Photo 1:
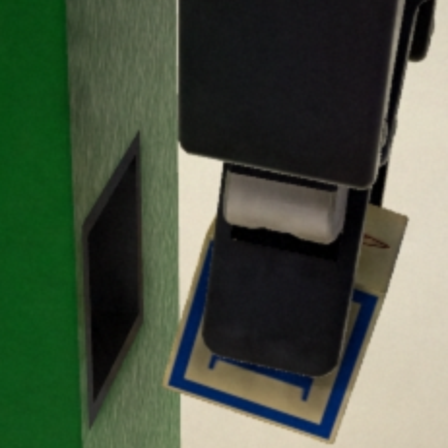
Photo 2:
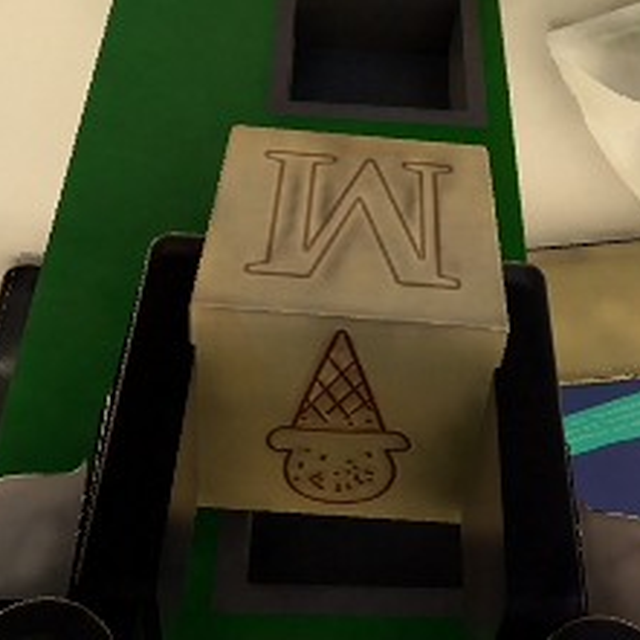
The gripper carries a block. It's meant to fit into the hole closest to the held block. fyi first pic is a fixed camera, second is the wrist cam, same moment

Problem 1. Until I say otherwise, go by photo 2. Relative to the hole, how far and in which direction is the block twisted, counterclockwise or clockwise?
It's twisted 2° clockwise.

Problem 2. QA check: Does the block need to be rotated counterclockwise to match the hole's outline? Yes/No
Yes

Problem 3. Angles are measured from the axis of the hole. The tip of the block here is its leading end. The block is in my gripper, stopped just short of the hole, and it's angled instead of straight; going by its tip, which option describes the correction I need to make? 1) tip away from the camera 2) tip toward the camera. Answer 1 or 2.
1

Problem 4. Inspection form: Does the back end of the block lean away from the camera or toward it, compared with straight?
The back end leans 14° away from the camera.

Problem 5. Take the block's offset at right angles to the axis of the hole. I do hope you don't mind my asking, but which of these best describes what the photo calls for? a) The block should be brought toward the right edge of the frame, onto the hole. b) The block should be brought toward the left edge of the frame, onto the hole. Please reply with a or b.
a

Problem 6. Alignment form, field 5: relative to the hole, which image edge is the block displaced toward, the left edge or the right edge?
Left edge

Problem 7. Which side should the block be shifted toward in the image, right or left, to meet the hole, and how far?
Right, 5.6 mm
